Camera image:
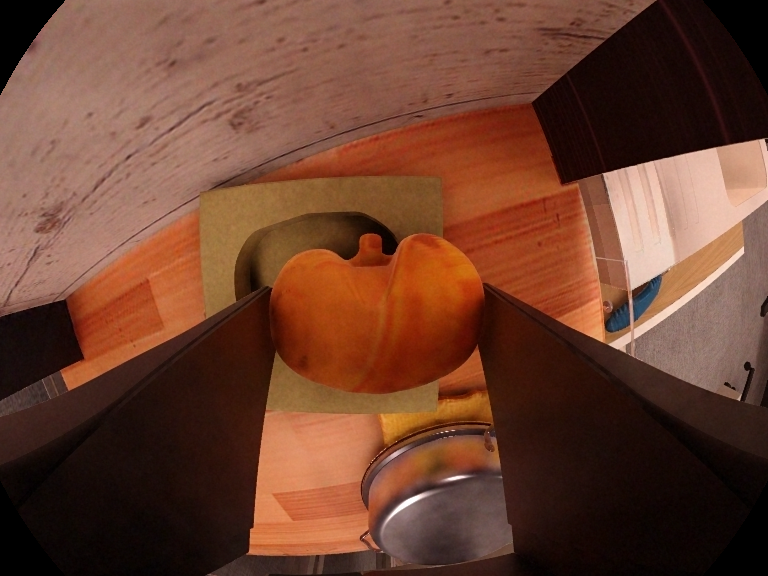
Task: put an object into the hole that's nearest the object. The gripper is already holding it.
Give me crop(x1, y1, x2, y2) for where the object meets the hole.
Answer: crop(170, 70, 630, 530)
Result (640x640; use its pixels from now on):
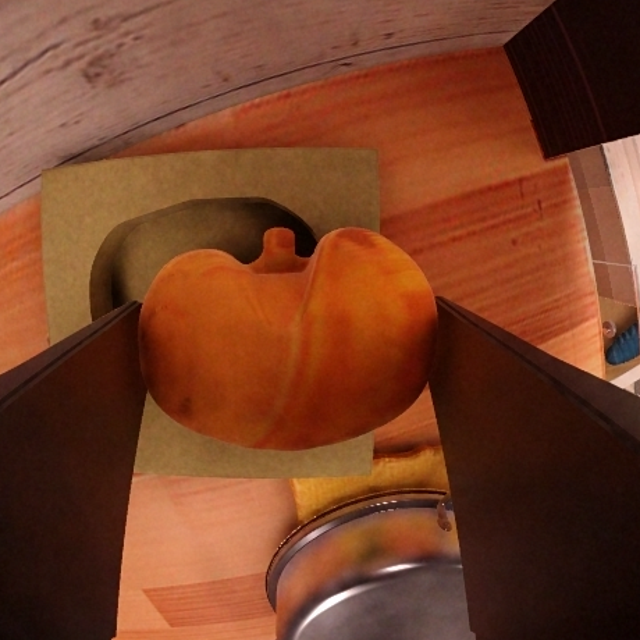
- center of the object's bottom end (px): [287, 334]
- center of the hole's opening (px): [202, 295]
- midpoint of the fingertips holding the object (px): [284, 311]
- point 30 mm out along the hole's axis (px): [169, 317]
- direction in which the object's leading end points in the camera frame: [-0.03, -0.19, 0.98]
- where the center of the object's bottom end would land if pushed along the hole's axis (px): [287, 323]
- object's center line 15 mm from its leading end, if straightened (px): [286, 352]
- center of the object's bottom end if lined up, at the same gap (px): [191, 303]
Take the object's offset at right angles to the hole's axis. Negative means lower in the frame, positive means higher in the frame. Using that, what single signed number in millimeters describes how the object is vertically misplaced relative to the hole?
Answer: -7.3 mm
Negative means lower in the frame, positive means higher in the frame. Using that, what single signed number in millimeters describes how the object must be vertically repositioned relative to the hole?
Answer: +7.3 mm
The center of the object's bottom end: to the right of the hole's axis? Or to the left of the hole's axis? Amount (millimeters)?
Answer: right, 21.8 mm
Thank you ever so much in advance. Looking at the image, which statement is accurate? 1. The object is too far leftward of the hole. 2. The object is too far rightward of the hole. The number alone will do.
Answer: 2
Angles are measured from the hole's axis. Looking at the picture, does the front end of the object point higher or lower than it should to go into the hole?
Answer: higher
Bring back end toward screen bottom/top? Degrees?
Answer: Toward screen top, 2°
